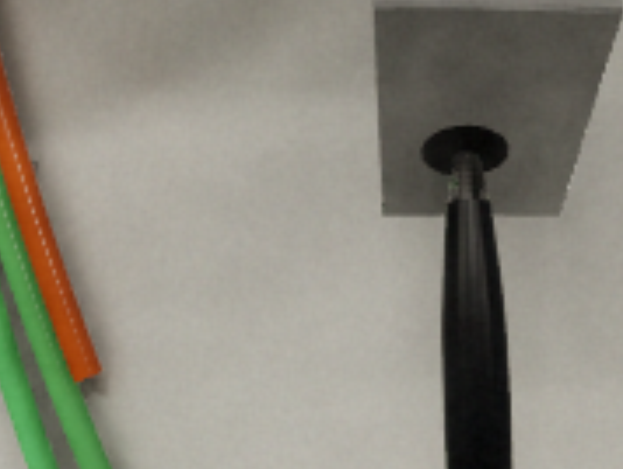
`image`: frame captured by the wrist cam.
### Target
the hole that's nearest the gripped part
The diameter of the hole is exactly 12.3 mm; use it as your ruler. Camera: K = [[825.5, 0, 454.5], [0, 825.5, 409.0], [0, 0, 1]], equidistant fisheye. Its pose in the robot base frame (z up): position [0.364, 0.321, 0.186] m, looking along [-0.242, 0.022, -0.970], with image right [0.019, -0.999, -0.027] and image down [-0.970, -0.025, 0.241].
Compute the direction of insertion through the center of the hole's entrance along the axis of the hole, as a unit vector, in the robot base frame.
[0.85, 0.06, -0.53]

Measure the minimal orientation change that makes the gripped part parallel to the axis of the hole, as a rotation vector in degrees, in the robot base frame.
[-1, 21, 1]

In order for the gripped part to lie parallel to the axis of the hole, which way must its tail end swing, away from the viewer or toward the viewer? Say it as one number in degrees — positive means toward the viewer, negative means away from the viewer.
21.3

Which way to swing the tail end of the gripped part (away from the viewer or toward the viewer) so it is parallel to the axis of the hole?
toward

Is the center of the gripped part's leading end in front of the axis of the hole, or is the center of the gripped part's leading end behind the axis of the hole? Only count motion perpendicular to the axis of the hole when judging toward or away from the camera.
in front

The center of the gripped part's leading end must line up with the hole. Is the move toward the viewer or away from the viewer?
away

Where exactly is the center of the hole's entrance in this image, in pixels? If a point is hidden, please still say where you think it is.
(465, 151)

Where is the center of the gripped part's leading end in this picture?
(466, 153)

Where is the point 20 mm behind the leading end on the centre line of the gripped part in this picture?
(472, 302)

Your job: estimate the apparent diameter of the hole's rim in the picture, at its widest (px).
88

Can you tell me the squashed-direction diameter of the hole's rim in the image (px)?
51

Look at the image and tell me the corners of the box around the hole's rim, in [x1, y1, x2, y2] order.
[420, 125, 508, 176]

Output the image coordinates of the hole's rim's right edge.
(509, 150)

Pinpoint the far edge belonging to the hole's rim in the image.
(466, 176)

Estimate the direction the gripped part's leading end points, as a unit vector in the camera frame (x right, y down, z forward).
[-0.04, -1.00, -0.06]

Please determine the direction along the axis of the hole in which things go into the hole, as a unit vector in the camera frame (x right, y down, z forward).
[-0.03, -0.95, 0.31]

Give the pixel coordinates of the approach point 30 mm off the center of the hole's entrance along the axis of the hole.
(474, 350)

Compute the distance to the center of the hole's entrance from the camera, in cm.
11.7 cm

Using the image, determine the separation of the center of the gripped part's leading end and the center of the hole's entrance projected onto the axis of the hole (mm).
3.2

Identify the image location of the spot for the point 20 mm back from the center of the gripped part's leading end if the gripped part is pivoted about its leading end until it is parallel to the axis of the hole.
(473, 286)

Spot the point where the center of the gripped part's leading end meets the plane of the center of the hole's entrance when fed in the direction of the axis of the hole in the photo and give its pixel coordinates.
(465, 135)
